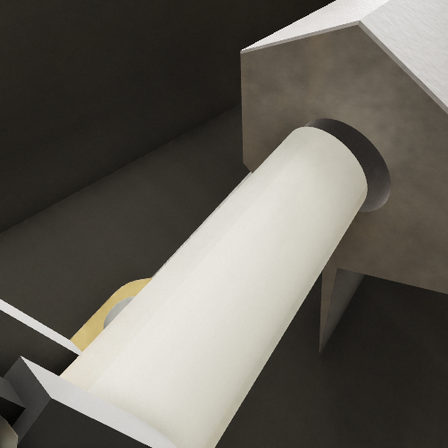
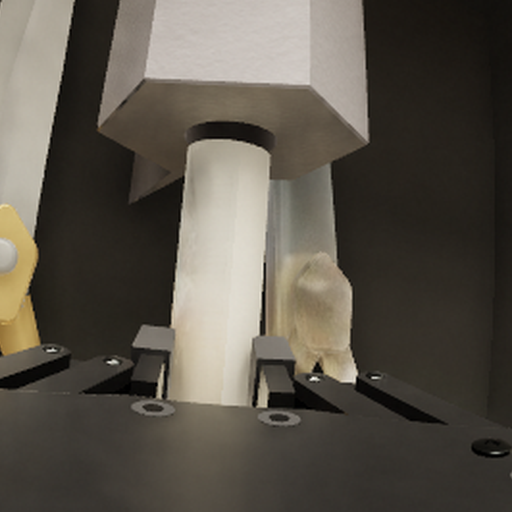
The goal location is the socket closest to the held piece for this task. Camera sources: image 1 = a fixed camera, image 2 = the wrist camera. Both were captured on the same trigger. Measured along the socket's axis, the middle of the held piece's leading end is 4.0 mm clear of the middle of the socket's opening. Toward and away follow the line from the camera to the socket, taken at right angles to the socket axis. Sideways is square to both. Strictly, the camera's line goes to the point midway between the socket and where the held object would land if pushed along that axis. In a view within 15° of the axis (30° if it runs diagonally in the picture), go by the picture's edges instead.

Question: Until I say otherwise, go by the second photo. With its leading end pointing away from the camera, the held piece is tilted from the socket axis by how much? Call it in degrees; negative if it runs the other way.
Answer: -4
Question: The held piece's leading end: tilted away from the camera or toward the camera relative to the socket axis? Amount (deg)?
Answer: toward, 4 degrees
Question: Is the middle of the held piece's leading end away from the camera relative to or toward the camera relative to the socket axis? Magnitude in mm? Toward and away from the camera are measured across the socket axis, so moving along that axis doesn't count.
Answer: toward, 2.5 mm
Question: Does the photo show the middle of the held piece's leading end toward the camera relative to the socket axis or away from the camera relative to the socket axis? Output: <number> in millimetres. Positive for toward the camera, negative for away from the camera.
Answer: 2.5
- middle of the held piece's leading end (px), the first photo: (325, 167)
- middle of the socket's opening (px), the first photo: (341, 165)
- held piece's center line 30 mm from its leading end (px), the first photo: (201, 325)
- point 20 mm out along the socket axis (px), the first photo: (275, 244)
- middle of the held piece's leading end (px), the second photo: (229, 152)
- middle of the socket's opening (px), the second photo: (230, 139)
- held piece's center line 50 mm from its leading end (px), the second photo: (210, 382)
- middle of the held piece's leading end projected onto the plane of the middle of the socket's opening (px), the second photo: (230, 135)
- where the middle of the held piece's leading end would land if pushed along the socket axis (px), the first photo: (336, 154)
